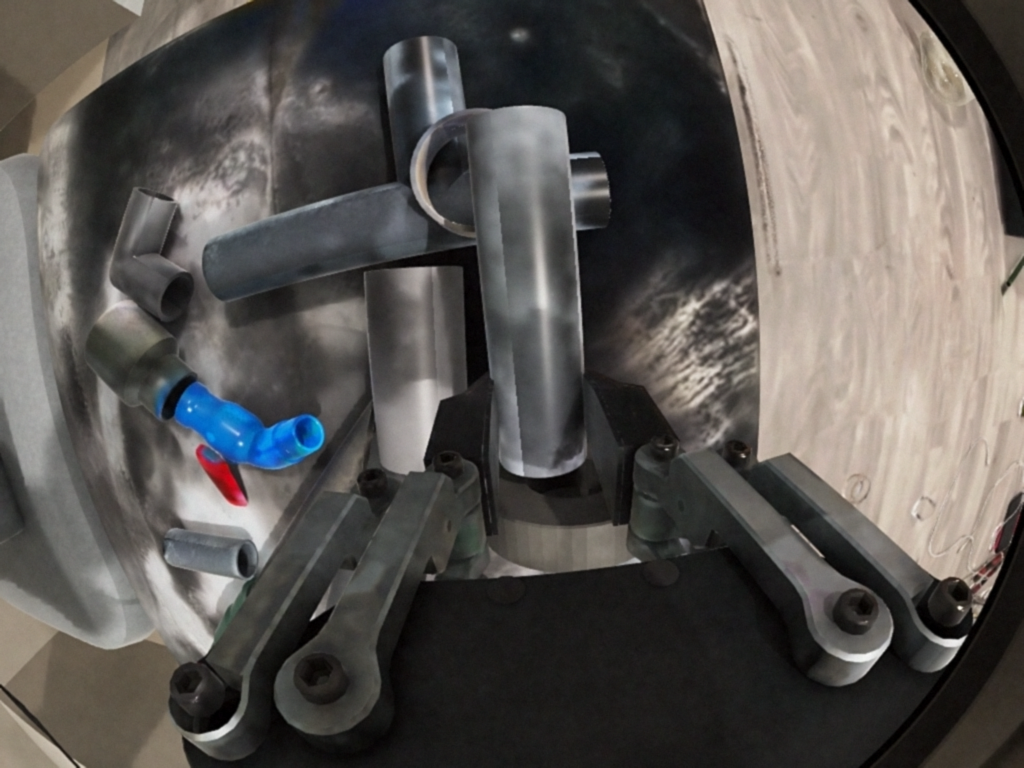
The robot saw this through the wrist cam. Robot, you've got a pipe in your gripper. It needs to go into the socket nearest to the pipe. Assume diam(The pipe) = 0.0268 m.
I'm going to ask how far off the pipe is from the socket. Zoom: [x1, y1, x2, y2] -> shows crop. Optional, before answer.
[250, 40, 760, 550]
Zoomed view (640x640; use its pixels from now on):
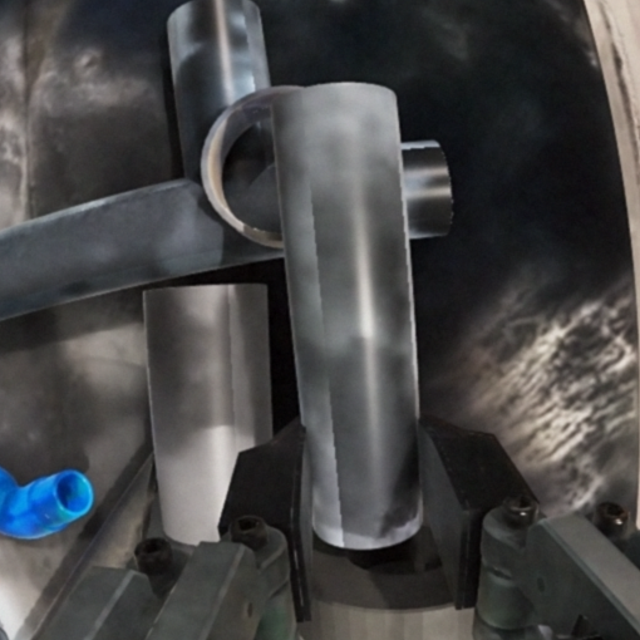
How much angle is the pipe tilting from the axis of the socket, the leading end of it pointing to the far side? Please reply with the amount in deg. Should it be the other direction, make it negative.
5
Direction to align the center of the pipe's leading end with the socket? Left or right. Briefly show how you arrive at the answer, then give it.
Leading end at (367, 521), socket at (402, 547)
Gap along the axis ≈ 6.5 mm
Pushed straight in, it lands at (369, 545)
Its miss has a component of 32.6 px left
Scale that way ≈ 4.04 px/mm
Offset = 32.6 / 4.04 = 8.1 mm
Final answer: right
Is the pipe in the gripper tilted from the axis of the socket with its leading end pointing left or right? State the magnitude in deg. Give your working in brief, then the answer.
Leading end at (367, 521)
50 mm back along its center line: (352, 316)
If it were straight, that would be at (352, 315)
The difference has a component of 0.1 px right
At about 4.51 px/mm, that's 0.1 / 4.51 = 0.0 mm
Its rear end leans asin(0.0 / 50) = 0° that way
Final answer: 0°
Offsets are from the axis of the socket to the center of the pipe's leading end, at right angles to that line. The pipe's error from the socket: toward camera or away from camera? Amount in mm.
Away from camera, 2.2 mm.
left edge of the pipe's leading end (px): (313, 524)
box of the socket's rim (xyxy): [345, 525, 458, 574]
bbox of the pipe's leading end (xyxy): [313, 498, 422, 549]
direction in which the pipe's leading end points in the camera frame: [0.09, 0.94, 0.32]
